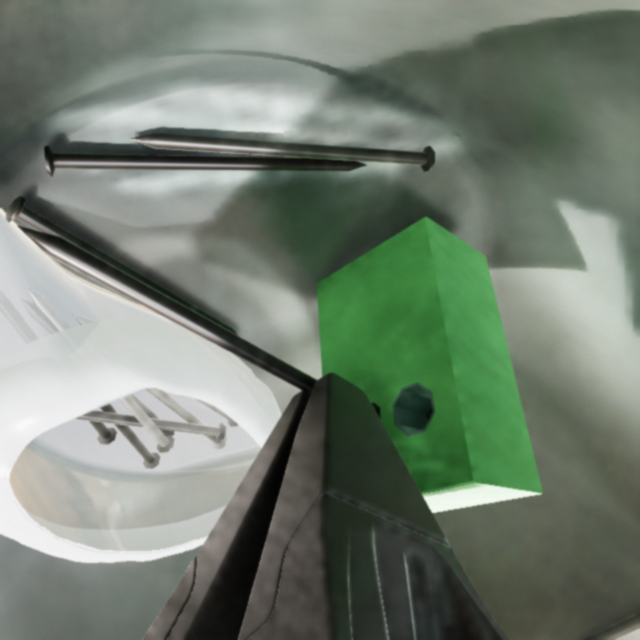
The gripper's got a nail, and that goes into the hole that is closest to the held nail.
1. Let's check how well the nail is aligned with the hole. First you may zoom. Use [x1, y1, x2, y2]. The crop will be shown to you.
[290, 340, 520, 570]
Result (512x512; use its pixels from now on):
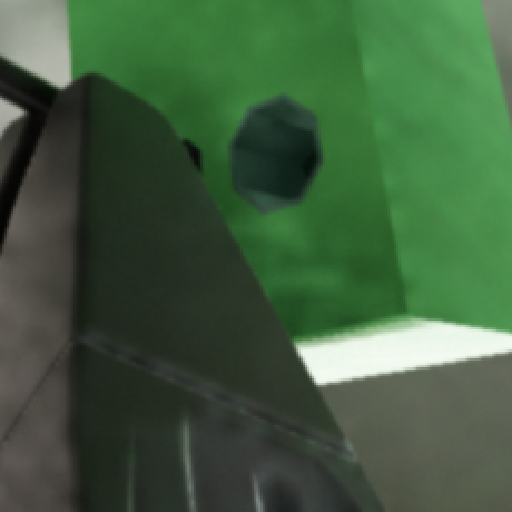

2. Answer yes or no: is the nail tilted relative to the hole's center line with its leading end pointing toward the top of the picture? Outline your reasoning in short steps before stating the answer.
Leading end at (181, 175)
20 mm back along its center line: (30, 92)
If it were straight, that would be at (25, 136)
The difference has a component of 43.9 px toward the top of the picture
At about 11.63 px/mm, that's 43.9 / 11.63 = 3.8 mm
Its tail end leans asin(3.8 / 20) = 11° that way, so its leading end points toward the bottom of the picture
So: no

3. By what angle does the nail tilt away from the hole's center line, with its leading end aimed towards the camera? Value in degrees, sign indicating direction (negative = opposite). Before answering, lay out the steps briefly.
If it were straight, the nail would be seen about 43° from end-on
It's seen about 48° from end-on
Its tail end leans 48 - 43 = 5° further from the camera, so its leading end points nearer to the camera
So: 5
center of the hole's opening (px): (273, 153)
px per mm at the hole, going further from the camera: 7.6
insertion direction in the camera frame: [0.73, 0.28, 0.62]
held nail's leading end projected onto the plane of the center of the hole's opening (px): (267, 196)
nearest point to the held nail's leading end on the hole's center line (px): (189, 129)
